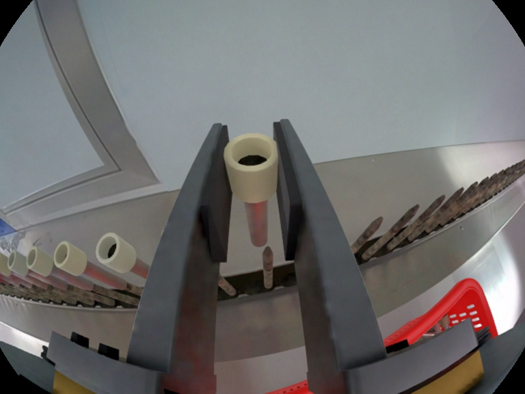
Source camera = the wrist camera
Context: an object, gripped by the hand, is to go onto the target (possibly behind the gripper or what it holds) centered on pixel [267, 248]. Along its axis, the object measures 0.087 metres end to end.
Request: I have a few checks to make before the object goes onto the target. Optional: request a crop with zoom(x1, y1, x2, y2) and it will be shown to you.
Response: zoom(190, 180, 290, 280)
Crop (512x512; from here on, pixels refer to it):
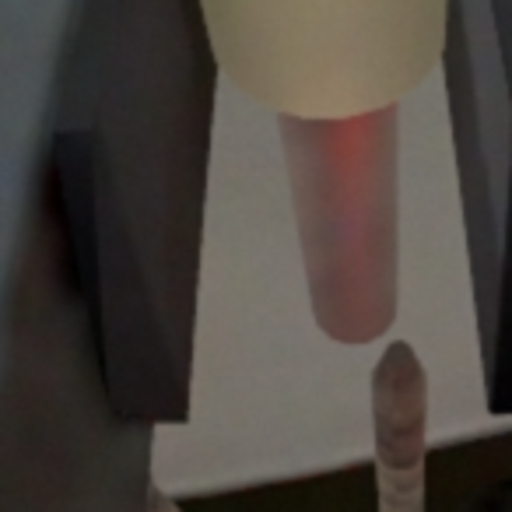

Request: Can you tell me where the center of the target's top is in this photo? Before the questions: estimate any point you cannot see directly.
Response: (398, 353)

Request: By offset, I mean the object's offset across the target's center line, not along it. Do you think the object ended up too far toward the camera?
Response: No

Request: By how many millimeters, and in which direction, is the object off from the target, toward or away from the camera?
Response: 5.5 mm away from the camera

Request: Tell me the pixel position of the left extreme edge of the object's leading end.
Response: (311, 307)

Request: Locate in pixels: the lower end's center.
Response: (355, 304)

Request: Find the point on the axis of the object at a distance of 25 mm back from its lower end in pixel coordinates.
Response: (347, 225)

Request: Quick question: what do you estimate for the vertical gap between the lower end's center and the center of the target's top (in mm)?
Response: 6.1

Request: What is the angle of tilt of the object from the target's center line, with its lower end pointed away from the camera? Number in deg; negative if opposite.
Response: 0.7

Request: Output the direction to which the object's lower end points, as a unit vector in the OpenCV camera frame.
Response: [0.02, 0.56, 0.83]

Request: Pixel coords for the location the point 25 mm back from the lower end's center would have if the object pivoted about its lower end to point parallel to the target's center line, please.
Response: (346, 223)

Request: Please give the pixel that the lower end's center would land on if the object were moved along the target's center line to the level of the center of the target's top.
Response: (356, 321)
